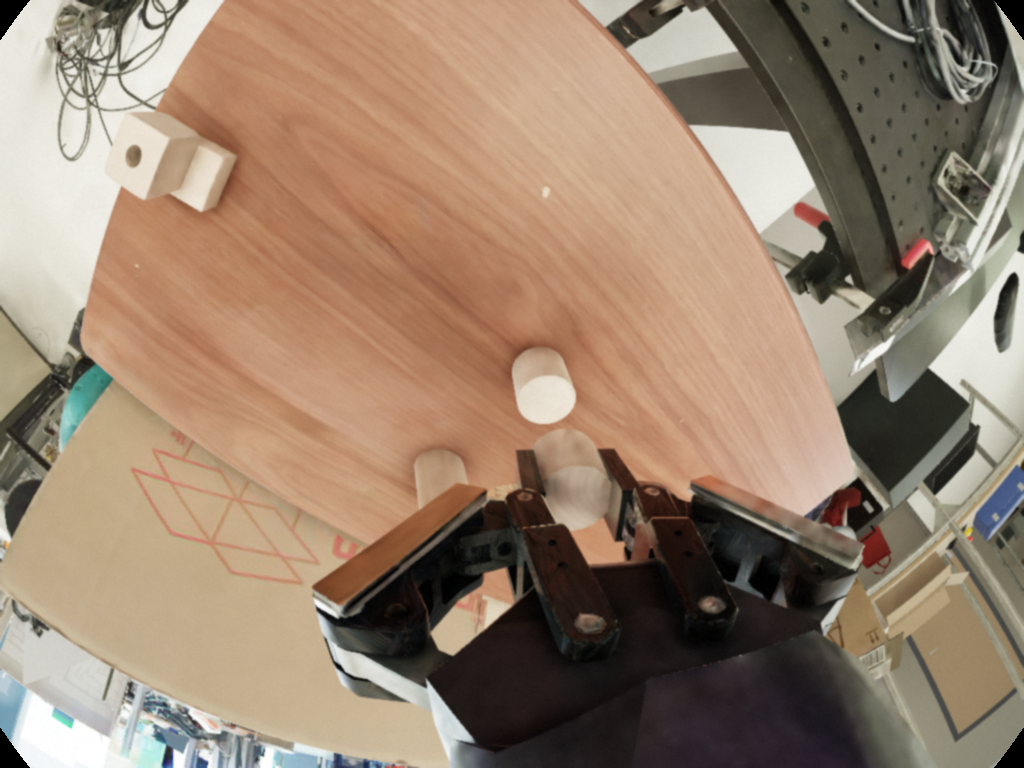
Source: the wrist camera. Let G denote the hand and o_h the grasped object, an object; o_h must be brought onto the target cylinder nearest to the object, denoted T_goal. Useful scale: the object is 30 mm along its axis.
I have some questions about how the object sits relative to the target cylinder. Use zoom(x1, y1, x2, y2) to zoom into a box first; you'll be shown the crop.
zoom(430, 350, 690, 610)
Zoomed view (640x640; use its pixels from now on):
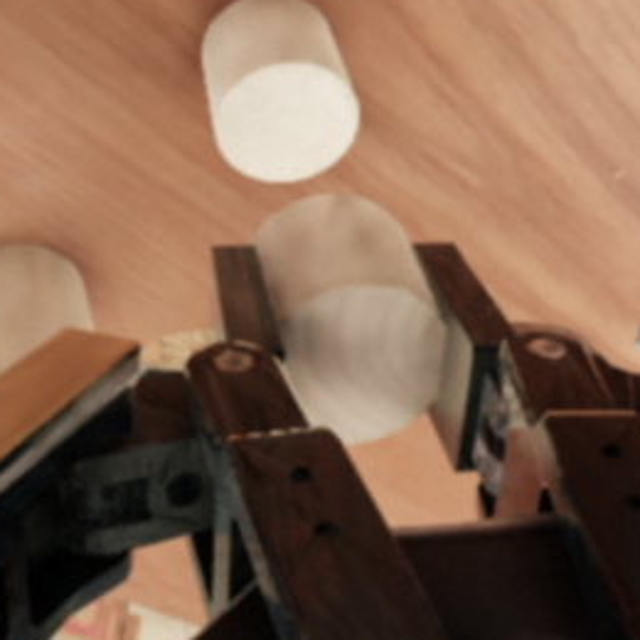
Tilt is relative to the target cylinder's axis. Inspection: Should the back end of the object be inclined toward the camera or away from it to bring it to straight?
The back end should be inclined 14° away from the camera.
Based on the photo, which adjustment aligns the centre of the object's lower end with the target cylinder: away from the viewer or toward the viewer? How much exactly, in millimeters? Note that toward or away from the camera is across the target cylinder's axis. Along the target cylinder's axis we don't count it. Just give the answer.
Toward, 3.0 mm
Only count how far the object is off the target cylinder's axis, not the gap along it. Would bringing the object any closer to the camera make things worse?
No
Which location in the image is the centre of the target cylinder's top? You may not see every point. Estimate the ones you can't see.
(288, 125)
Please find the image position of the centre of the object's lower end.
(327, 268)
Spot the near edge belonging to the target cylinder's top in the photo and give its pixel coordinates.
(271, 65)
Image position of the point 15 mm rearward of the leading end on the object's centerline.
(341, 314)
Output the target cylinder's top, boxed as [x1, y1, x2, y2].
[214, 63, 359, 183]
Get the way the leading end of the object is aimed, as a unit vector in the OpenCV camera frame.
[-0.05, -0.32, 0.94]
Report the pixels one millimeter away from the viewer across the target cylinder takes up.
4.1
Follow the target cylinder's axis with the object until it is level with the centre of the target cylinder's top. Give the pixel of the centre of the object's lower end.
(291, 137)
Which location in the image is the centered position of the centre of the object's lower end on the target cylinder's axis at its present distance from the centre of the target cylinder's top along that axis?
(323, 256)
